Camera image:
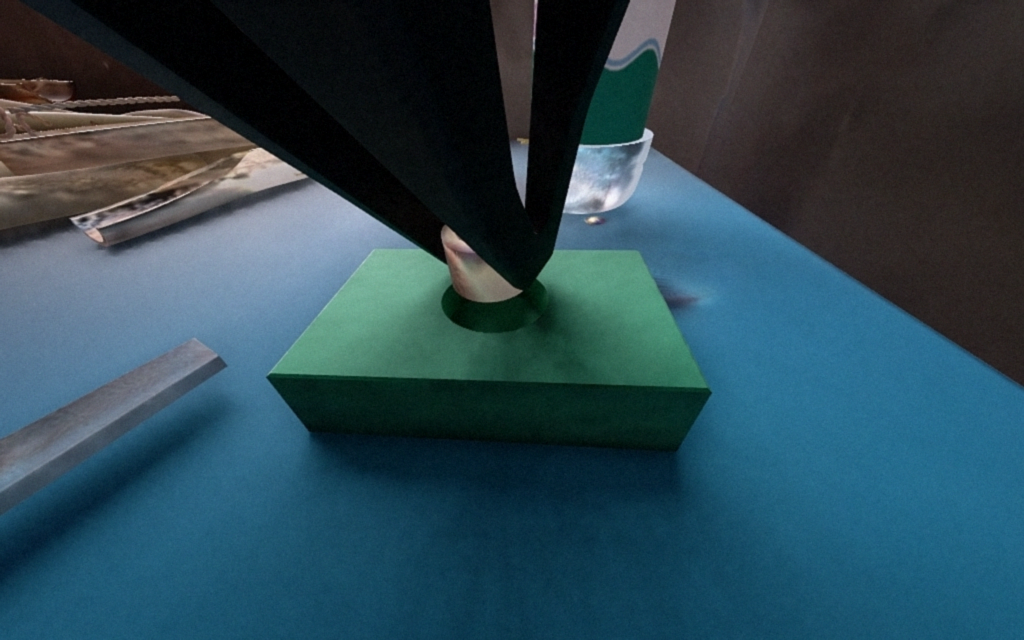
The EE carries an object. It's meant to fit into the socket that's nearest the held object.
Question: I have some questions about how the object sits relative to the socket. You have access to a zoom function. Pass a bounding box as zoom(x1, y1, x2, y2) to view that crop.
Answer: zoom(380, 210, 570, 400)
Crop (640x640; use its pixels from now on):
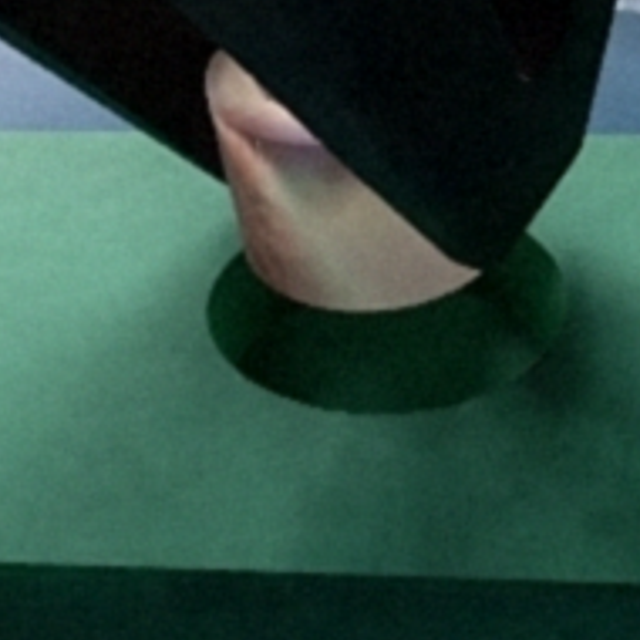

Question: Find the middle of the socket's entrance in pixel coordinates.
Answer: (390, 292)

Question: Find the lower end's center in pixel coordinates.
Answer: (376, 223)

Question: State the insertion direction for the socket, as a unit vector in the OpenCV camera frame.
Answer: [0.03, 0.77, 0.64]

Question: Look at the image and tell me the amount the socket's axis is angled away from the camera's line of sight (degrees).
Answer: 55 degrees

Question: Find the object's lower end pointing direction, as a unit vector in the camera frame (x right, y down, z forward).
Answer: [0.08, 0.72, 0.69]

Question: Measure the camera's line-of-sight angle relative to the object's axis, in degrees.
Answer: 55 degrees

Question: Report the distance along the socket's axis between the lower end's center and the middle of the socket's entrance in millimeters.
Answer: 1.1 mm

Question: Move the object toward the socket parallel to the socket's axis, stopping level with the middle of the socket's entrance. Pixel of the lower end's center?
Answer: (377, 235)

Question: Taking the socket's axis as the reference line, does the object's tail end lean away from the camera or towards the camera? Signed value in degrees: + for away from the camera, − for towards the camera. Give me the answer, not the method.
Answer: -4

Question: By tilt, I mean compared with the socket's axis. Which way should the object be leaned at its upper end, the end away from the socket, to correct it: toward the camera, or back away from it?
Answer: Back away from it

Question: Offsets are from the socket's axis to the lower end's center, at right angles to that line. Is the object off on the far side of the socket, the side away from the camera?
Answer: Yes

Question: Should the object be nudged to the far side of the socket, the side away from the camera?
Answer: No

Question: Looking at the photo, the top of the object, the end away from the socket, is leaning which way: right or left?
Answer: left
